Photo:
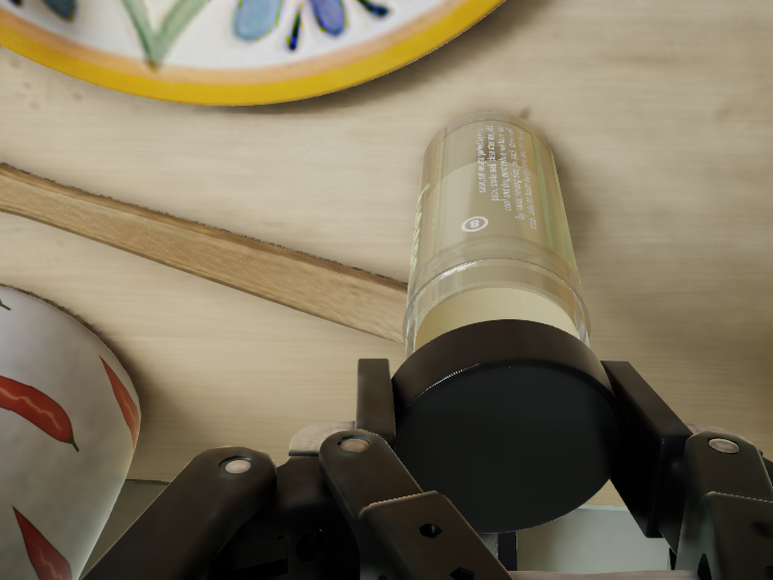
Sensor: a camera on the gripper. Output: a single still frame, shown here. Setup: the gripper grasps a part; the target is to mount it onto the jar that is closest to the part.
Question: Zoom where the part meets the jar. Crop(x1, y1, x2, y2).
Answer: crop(260, 170, 670, 580)
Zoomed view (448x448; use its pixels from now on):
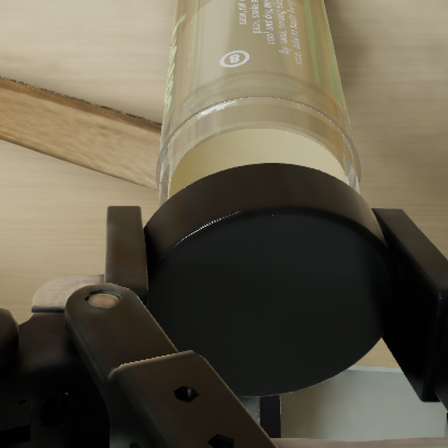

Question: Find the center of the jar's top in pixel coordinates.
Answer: (257, 201)

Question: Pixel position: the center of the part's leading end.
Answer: (256, 264)

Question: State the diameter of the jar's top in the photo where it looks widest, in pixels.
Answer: 202

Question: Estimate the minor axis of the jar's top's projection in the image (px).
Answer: 150

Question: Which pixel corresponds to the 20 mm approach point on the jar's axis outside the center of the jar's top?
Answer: (260, 265)

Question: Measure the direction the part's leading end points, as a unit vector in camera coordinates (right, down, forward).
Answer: [-0.05, -0.54, 0.84]

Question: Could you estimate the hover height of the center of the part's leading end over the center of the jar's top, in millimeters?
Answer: 23.3

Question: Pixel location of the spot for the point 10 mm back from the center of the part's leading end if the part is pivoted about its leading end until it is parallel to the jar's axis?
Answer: (257, 302)

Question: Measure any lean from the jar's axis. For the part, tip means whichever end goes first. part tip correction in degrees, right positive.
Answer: 8

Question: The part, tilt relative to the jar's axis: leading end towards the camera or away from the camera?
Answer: away

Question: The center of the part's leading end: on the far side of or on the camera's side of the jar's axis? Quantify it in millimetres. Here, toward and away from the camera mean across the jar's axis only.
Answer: 3.8 mm to the camera's side

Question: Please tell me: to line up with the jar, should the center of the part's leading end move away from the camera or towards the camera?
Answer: away

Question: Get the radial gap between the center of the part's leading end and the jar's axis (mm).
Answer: 3.9
